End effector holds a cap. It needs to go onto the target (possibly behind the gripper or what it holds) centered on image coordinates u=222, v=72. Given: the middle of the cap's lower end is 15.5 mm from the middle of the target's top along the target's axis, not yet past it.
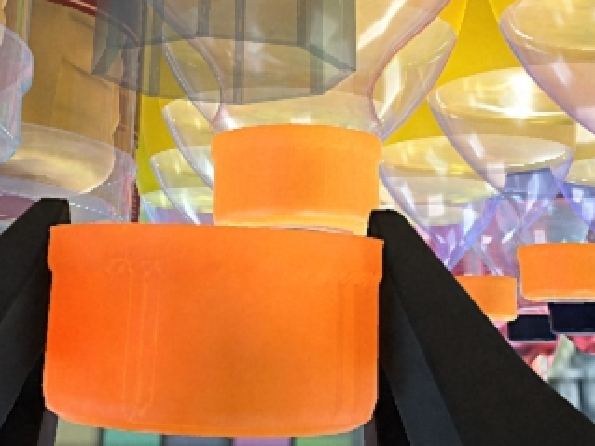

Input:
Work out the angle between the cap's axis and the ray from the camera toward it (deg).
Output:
86.8°

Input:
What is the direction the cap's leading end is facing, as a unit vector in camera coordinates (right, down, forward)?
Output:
[0.04, -0.95, 0.30]

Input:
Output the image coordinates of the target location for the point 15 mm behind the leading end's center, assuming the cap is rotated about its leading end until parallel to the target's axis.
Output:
(212, 406)

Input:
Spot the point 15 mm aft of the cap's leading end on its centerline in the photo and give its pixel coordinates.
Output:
(209, 406)

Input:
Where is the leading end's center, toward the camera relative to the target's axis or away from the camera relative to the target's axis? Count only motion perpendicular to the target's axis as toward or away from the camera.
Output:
away

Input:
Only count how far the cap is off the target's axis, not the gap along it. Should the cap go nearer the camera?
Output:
Yes

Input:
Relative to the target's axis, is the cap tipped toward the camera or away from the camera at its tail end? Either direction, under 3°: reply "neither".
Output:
away

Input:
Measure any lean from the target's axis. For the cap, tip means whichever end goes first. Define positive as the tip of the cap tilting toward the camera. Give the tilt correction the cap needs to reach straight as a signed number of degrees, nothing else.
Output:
-4.1

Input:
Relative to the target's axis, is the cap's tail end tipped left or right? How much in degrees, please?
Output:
left, 1.1°

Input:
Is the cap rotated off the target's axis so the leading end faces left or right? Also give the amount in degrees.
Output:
right, 1.1°

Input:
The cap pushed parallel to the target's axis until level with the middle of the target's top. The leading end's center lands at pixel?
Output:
(222, 77)

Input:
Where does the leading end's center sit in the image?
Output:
(217, 236)
